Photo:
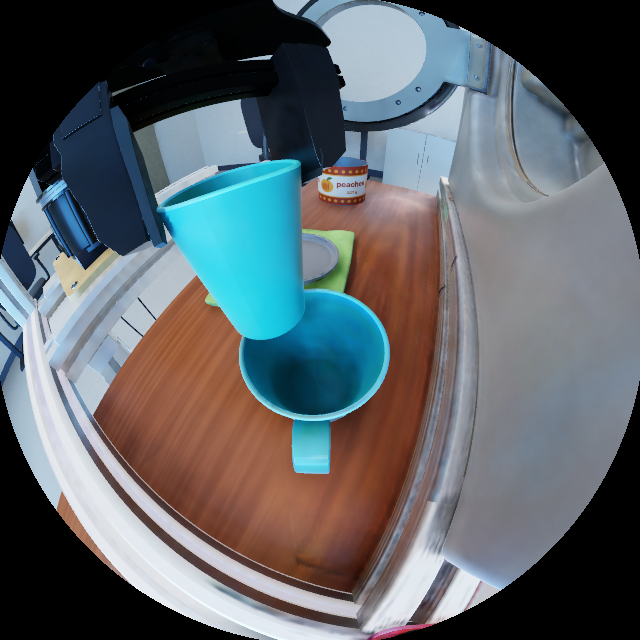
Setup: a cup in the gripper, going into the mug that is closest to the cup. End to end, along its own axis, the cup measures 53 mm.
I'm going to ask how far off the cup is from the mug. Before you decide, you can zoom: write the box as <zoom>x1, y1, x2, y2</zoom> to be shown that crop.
<zoom>130, 140, 490, 500</zoom>
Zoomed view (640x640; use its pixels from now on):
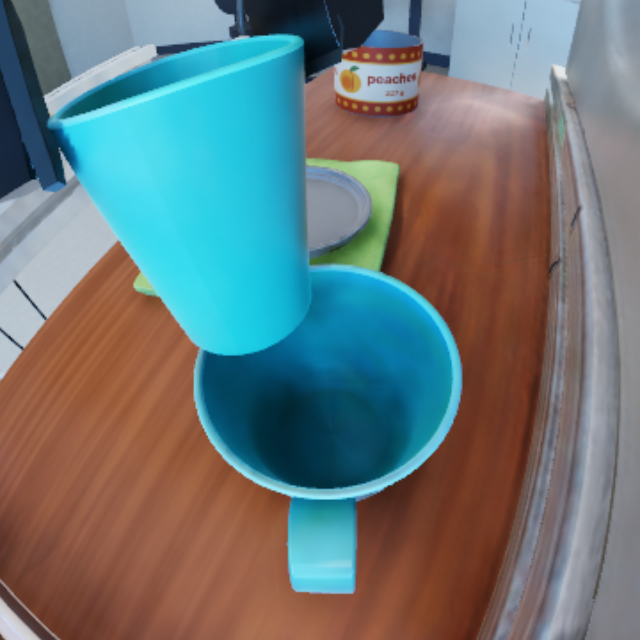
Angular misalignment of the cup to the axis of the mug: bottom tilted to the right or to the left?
Right
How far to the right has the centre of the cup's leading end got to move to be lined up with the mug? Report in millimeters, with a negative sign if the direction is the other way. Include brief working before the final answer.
Bottom at (246,304), mug at (326,360)
Gap along the axis ≈ 4.0 mm
Pushed straight in, it lands at (250,315)
Its miss has a component of 64.5 px to the left
Scale that way ≈ 4.51 px/mm
Offset = 64.5 / 4.51 = 14.3 mm
=> 14.3
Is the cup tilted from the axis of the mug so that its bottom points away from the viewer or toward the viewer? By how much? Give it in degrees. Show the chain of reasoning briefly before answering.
If it were straight, the cup would be seen about 42° from end-on
It's seen about 48° from end-on
Its upper end leans 48 - 42 = 6° away from the viewer, so its bottom points toward the viewer
=> 6° toward
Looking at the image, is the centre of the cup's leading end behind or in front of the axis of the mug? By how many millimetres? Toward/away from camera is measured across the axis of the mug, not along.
16.3 mm behind
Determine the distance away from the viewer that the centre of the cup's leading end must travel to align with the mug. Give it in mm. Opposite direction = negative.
-16.3
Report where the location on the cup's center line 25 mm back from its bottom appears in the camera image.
(214,211)
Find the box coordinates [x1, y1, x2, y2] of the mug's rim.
[200, 267, 454, 487]
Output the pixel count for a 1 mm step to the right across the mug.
4.7
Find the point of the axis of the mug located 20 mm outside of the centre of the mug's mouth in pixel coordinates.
(320,299)
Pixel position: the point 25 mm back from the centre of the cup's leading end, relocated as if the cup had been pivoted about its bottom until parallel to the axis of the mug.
(221,217)
